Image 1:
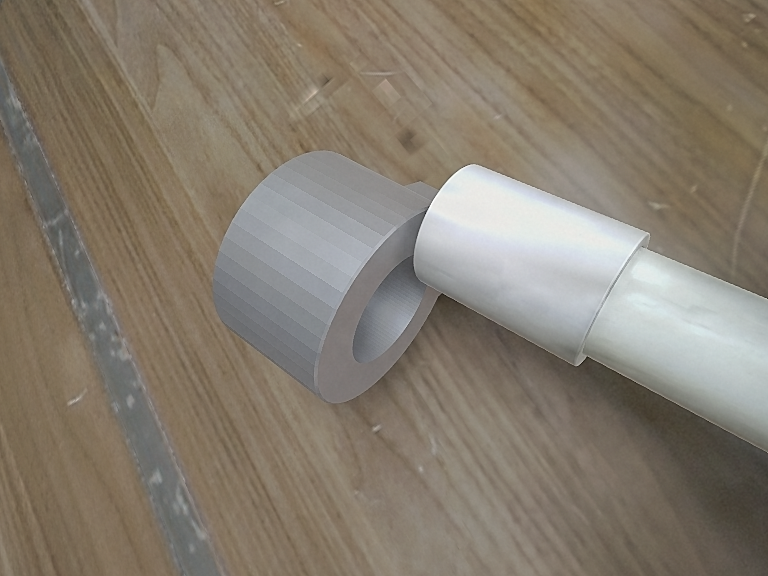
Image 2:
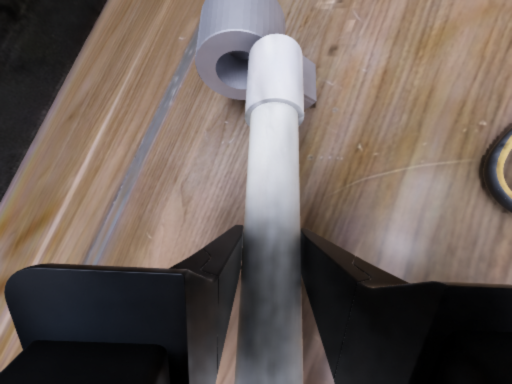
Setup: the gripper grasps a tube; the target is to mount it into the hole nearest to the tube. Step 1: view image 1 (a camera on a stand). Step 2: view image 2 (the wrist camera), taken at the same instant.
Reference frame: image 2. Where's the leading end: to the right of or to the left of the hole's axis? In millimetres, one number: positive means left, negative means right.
-23
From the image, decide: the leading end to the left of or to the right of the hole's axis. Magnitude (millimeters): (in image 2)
23 mm right
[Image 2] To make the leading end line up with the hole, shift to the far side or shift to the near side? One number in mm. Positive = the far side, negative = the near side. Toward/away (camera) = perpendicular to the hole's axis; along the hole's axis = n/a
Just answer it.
16
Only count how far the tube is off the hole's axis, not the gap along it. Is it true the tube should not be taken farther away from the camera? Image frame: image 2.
No
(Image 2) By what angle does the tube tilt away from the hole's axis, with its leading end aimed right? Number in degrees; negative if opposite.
0
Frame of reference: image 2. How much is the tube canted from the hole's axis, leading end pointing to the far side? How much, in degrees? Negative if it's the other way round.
4
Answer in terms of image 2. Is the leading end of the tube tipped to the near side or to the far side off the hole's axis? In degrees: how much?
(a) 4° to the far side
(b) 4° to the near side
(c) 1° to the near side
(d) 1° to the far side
a
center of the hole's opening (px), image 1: (393, 309)
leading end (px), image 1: (451, 225)
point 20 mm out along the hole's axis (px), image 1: (453, 347)
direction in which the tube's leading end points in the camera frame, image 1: [-0.77, -0.45, 0.46]
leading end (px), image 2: (275, 59)
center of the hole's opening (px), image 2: (240, 72)
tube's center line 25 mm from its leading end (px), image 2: (274, 91)
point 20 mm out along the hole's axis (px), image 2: (238, 96)
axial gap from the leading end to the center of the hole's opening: 4 mm
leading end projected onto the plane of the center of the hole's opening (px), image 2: (275, 54)
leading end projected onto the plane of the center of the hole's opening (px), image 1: (439, 219)
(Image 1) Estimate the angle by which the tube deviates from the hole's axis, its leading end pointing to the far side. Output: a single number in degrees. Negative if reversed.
4
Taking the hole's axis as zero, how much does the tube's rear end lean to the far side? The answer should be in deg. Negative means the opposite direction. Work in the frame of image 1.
-4
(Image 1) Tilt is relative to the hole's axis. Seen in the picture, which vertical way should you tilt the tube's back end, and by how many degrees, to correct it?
Down, 2°
